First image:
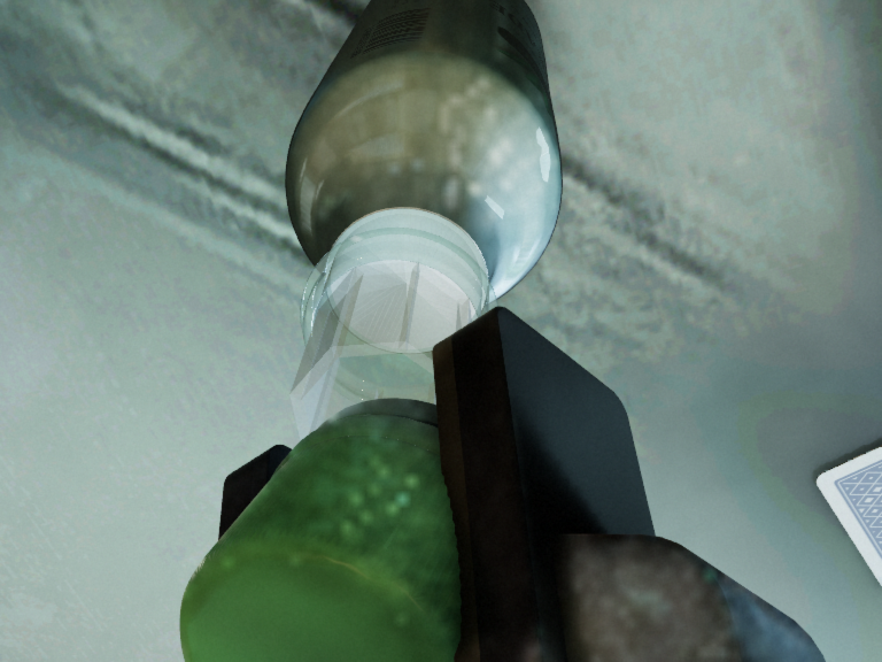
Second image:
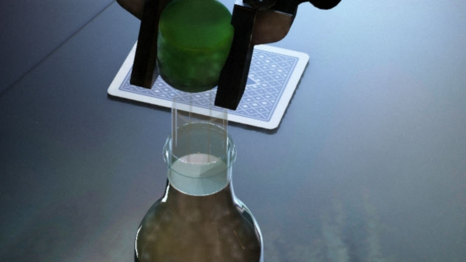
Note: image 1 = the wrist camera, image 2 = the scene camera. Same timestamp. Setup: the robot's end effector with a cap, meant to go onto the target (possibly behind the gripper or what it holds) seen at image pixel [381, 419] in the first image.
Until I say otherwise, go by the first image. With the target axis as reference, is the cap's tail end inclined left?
Yes
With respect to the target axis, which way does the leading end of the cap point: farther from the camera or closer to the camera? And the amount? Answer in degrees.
Farther, 3 deg
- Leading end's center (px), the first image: [415, 511]
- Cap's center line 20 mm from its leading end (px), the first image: [332, 653]
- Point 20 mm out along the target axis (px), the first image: [358, 545]
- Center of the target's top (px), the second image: [200, 104]
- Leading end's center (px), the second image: [192, 63]
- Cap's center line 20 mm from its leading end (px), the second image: [196, 27]
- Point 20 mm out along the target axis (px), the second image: [200, 58]
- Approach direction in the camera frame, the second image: [-0.01, 0.76, 0.65]
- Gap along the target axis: 14.8 mm
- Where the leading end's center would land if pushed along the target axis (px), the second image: [192, 97]
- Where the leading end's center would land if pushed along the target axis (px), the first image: [425, 422]
